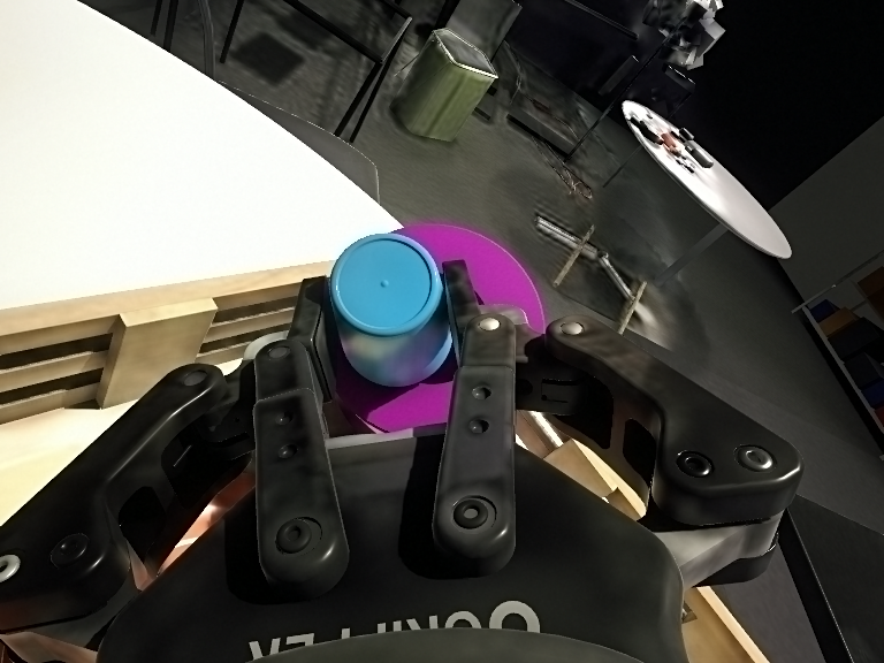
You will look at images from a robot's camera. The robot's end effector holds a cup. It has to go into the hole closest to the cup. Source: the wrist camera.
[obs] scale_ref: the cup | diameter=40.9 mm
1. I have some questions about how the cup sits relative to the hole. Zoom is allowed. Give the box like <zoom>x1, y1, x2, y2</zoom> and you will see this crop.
<zoom>280, 120, 640, 480</zoom>
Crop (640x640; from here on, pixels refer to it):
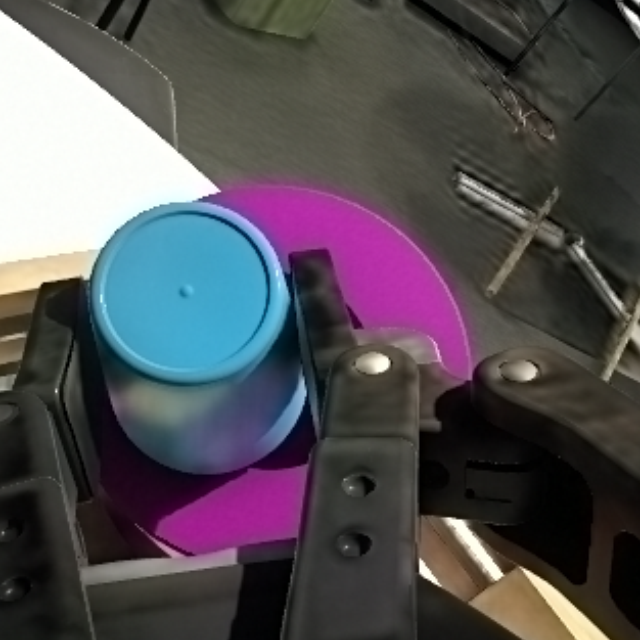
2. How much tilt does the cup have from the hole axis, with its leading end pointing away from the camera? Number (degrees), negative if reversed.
1
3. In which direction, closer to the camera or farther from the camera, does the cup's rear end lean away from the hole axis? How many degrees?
Closer, 1°
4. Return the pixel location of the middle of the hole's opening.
[271, 367]
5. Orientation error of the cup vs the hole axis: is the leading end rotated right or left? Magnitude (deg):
Right, 1°
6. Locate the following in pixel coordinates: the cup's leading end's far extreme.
[200, 283]
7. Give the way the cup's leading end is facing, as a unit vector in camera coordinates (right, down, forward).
[-0.01, 0.25, 0.97]
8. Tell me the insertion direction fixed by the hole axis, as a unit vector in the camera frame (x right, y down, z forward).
[-0.02, 0.27, 0.96]
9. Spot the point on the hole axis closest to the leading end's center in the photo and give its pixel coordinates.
[271, 363]
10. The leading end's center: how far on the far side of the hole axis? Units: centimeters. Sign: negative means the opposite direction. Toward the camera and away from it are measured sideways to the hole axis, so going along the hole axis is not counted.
-0.14
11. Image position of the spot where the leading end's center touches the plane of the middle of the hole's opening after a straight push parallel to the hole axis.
[209, 380]
